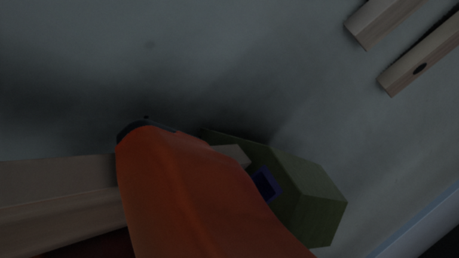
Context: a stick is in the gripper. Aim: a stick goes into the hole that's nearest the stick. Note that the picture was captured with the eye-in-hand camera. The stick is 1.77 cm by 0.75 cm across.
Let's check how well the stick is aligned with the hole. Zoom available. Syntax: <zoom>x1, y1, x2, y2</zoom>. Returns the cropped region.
<zoom>160, 58, 360, 258</zoom>
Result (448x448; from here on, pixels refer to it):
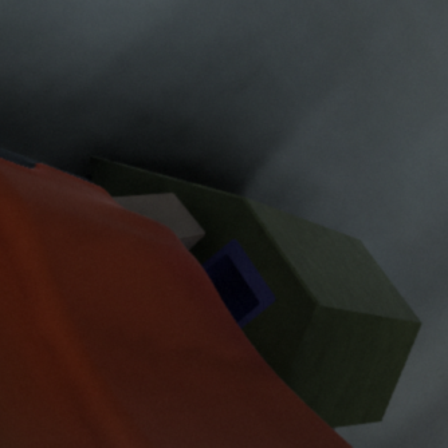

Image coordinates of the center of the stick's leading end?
(145, 254)

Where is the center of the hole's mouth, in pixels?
(192, 320)

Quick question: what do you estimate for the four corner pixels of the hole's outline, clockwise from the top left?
(127, 335), (226, 252), (261, 304), (157, 386)

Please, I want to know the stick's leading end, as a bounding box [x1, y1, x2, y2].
[86, 191, 207, 316]

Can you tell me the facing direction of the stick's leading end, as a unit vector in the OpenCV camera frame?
[0.40, 0.00, 0.91]

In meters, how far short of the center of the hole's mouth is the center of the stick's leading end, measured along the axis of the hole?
0.0040 m

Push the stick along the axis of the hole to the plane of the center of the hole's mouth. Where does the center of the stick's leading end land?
(159, 257)

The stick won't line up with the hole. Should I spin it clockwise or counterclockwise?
Spin it 2° clockwise.

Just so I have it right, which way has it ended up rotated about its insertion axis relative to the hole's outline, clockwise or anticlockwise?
Anticlockwise

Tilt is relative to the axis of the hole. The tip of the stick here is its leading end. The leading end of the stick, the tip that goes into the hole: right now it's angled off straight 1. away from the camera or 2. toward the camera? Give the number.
1

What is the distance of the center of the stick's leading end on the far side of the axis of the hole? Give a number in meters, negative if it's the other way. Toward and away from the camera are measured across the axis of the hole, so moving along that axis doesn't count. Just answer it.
0.0064
